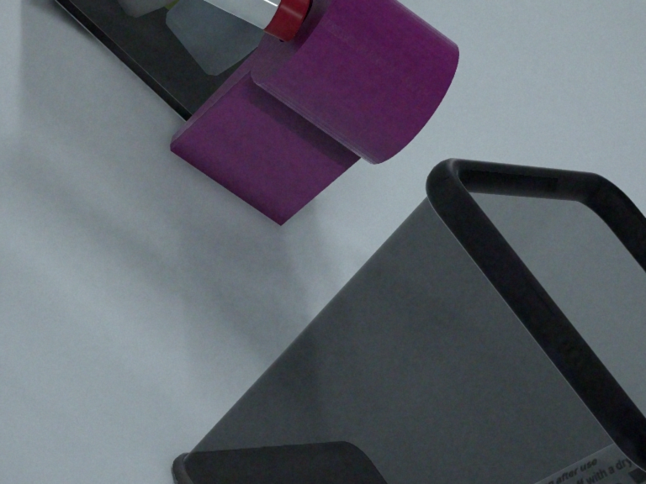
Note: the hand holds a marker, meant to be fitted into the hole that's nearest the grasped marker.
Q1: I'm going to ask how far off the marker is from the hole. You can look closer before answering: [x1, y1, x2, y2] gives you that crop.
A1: [230, 0, 360, 130]
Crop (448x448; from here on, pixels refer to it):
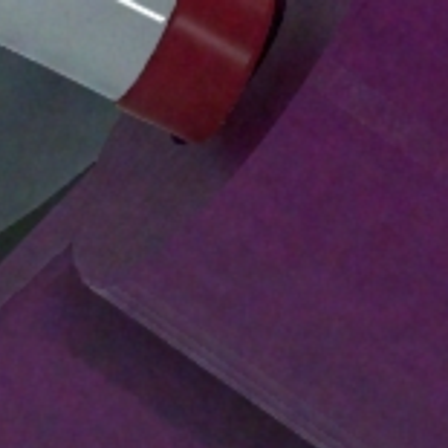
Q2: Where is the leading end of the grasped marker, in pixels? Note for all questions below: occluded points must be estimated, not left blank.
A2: (237, 68)
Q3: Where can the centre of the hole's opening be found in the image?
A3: (228, 67)
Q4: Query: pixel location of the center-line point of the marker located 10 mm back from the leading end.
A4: (118, 10)
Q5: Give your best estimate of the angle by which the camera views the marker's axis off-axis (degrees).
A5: 79
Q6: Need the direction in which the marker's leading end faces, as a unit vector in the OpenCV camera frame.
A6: [0.88, 0.41, 0.24]
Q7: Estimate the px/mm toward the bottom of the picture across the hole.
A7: 13.2
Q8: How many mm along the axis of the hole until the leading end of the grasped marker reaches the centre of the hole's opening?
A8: 2 mm
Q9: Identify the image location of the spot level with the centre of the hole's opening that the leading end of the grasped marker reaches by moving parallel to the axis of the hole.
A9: (257, 82)
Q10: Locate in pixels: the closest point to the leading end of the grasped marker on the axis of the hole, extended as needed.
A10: (208, 53)
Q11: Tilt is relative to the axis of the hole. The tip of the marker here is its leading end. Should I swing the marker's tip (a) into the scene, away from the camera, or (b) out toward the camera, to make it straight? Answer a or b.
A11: a
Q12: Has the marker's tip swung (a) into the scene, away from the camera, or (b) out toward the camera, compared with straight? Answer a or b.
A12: b
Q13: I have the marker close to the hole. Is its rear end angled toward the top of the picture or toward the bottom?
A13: Bottom
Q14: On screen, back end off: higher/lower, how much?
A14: Lower, 10°
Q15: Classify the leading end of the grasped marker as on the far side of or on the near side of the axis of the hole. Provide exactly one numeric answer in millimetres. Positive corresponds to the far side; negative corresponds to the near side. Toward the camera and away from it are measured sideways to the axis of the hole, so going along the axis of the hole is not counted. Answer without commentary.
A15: -9
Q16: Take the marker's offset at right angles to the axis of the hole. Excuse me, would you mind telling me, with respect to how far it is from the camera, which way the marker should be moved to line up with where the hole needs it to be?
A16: Farther from the camera
